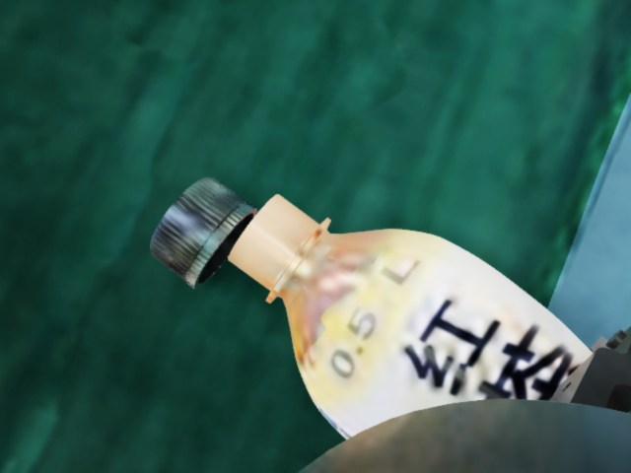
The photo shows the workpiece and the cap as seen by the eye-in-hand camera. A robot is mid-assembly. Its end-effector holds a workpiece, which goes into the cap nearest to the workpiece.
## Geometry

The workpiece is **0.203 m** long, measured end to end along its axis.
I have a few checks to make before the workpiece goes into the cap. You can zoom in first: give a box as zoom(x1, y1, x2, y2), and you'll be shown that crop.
zoom(80, 60, 440, 420)
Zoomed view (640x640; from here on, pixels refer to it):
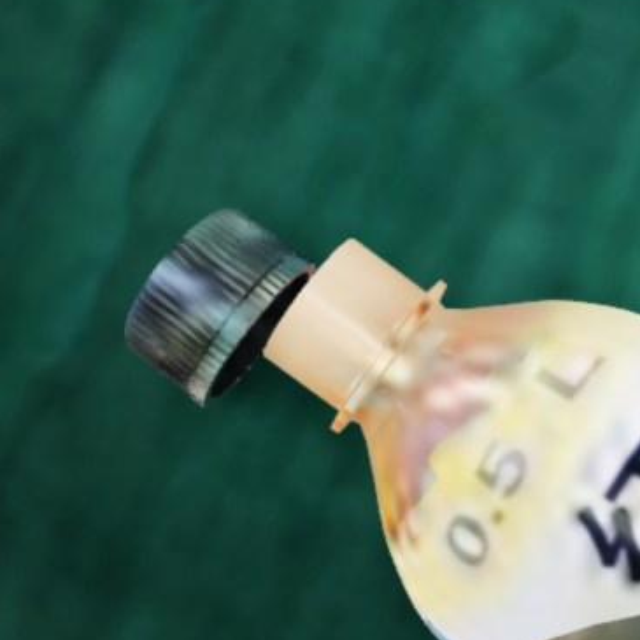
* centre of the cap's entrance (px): [260, 334]
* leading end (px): [308, 297]
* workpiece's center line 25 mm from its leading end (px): [429, 384]
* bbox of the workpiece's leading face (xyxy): [263, 236, 352, 356]
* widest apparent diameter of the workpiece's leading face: 147 px
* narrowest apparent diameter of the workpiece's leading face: 20 px
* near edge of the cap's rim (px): [247, 328]
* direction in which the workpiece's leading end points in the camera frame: [-0.81, -0.59, 0.02]
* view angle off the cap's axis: 81°
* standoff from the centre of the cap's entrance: 2.9 mm
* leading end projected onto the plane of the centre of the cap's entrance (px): [294, 287]
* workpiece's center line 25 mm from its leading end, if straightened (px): [430, 384]

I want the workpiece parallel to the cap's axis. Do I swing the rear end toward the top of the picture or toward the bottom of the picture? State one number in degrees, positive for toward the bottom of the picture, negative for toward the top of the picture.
0
